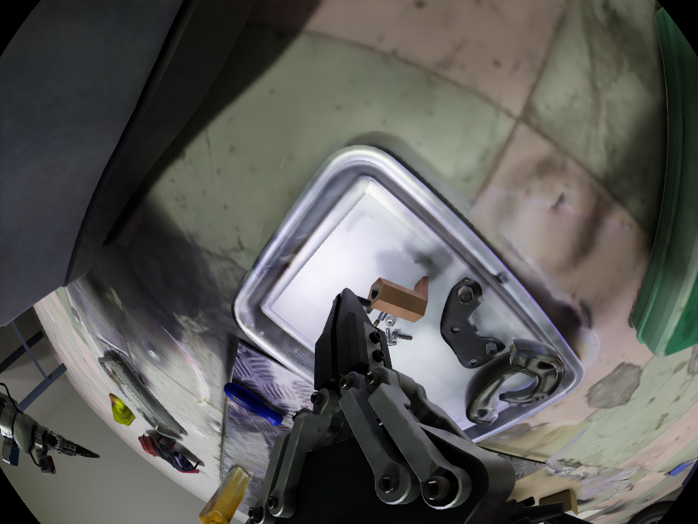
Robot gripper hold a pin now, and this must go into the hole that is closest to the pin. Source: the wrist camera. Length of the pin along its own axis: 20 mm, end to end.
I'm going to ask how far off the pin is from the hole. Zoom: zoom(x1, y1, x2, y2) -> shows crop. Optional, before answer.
zoom(320, 250, 420, 350)
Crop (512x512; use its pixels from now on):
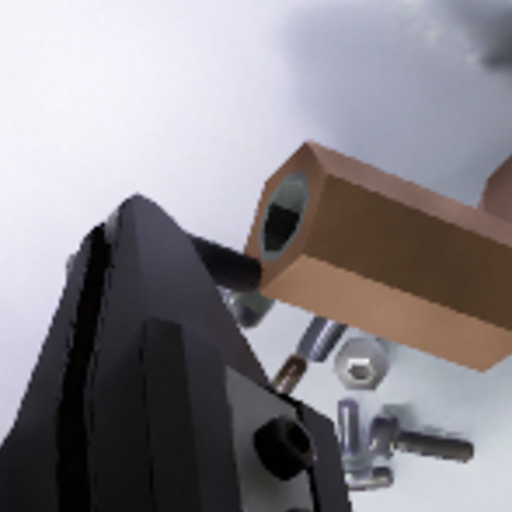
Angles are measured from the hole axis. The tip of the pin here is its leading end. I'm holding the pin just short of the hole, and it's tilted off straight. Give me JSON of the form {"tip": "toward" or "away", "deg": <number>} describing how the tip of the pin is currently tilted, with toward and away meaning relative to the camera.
{"tip": "away", "deg": 13}
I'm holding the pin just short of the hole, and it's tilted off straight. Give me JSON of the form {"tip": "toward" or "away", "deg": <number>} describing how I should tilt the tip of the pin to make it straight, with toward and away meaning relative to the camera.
{"tip": "toward", "deg": 13}
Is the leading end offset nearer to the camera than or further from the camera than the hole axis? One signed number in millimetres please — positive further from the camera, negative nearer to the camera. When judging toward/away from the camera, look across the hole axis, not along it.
-5.0
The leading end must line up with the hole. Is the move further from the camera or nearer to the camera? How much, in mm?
further, 5.0 mm
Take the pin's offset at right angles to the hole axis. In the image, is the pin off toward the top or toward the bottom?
Bottom
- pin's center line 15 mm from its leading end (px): (148, 239)
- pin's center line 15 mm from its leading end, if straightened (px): (136, 235)
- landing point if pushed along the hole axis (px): (274, 286)
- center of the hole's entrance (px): (283, 215)
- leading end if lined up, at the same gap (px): (260, 206)
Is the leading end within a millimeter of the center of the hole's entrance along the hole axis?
no
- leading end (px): (251, 277)
